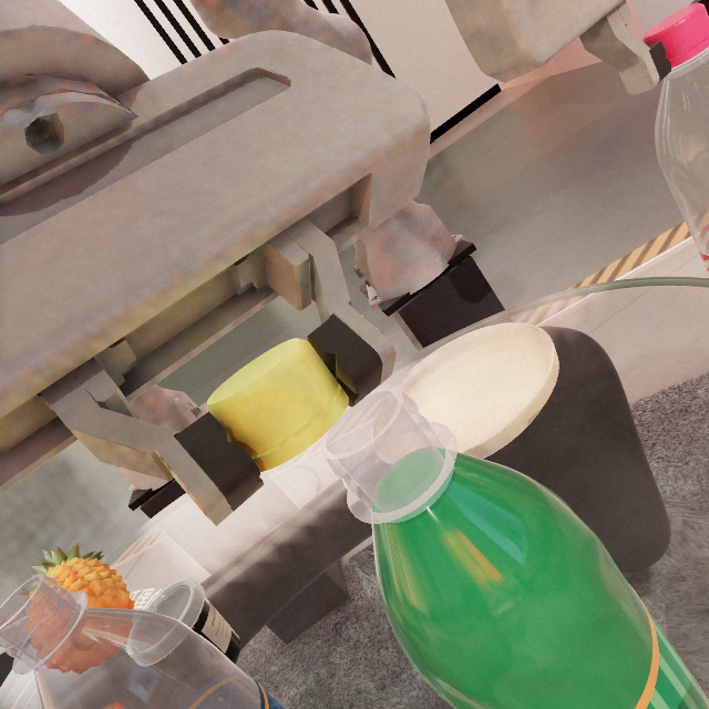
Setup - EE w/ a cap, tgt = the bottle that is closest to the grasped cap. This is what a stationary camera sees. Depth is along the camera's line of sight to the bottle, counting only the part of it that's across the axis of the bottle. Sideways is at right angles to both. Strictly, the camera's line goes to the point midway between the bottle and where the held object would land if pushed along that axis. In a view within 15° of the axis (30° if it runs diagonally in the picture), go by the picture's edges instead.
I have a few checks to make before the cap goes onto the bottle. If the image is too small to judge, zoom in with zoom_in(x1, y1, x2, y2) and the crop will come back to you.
zoom_in(190, 250, 490, 550)
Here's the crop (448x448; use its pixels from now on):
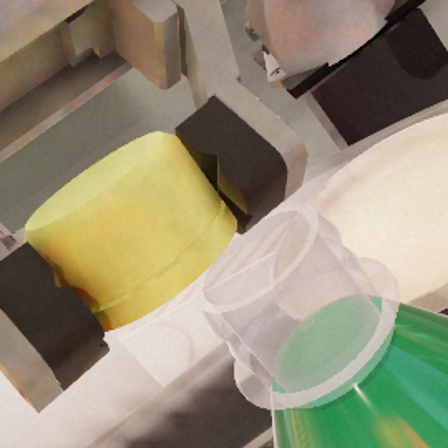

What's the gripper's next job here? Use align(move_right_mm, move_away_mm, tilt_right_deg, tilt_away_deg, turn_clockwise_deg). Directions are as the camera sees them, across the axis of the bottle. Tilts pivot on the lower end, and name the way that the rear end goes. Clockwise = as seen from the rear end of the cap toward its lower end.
align(13.6, -7.1, -5, -6, 0)

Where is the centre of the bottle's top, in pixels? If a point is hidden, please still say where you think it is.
(255, 256)

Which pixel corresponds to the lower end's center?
(160, 270)

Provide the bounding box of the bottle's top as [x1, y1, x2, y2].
[193, 203, 319, 313]

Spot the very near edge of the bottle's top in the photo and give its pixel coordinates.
(282, 282)

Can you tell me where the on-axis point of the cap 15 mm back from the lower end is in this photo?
(109, 200)

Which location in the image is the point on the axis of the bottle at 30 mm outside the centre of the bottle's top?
(144, 119)

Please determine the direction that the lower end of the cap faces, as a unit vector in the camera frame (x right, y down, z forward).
[0.54, 0.81, 0.24]

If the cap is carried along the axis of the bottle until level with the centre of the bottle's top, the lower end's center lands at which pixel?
(182, 295)
